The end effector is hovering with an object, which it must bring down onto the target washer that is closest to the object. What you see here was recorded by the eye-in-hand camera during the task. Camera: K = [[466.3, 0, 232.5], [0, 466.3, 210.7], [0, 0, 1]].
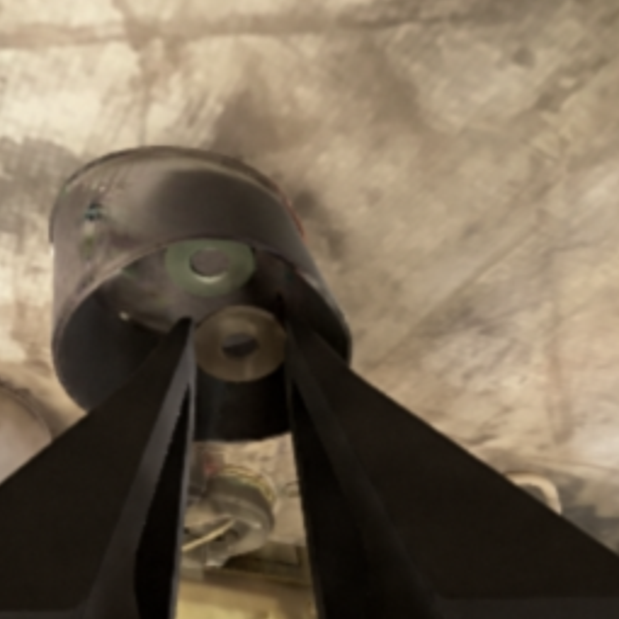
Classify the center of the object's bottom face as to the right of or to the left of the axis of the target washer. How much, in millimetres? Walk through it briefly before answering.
Leading end at (239, 342), target washer at (210, 264)
Gap along the axis ≈ 26.4 mm
Pushed straight on, it lands at (237, 269)
Its miss has a component of 26.6 px to the right
Scale that way ≈ 3.44 px/mm
Offset = 26.6 / 3.44 = 7.7 mm
=> 7.7 mm right
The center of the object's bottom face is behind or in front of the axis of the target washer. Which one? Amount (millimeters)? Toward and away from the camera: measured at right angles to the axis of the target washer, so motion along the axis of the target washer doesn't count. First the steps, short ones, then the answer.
Leading end at (239, 342), target washer at (210, 264)
Gap along the axis ≈ 26.4 mm
Pushed straight on, it lands at (237, 269)
Its miss has a component of 5.0 px away from the viewer
Scale that way ≈ 2.58 px/mm
Offset = 5.0 / 2.58 = 1.9 mm
=> 1.9 mm behind
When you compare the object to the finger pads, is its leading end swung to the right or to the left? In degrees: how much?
Unclear from this view: probably between 52° left and 18° right. A closer look or another angle would help.
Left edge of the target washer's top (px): (164, 264)
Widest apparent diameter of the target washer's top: 91 px
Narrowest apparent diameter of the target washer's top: 69 px
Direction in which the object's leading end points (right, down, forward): [-0.02, -0.49, 0.87]
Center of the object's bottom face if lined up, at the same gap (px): (207, 336)
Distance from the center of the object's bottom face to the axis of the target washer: 8.0 mm
